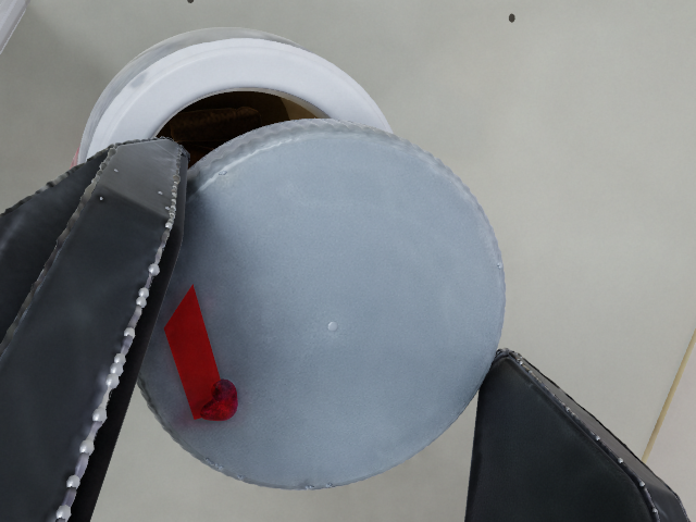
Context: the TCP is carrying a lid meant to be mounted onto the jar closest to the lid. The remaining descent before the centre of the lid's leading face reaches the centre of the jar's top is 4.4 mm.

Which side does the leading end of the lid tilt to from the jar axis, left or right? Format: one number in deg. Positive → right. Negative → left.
0
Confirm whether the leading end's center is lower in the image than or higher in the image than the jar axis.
Lower
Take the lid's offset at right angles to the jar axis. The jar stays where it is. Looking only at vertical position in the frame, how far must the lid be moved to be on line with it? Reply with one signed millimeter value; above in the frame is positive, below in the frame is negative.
+12.8 mm
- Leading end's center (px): (317, 302)
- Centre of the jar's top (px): (255, 209)
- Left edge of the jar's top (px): (85, 218)
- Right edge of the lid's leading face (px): (481, 287)
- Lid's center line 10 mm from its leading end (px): (334, 327)
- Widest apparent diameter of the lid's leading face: 363 px
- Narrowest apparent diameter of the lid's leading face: 333 px
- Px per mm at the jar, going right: 7.2
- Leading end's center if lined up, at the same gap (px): (260, 215)
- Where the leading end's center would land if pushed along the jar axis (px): (310, 292)
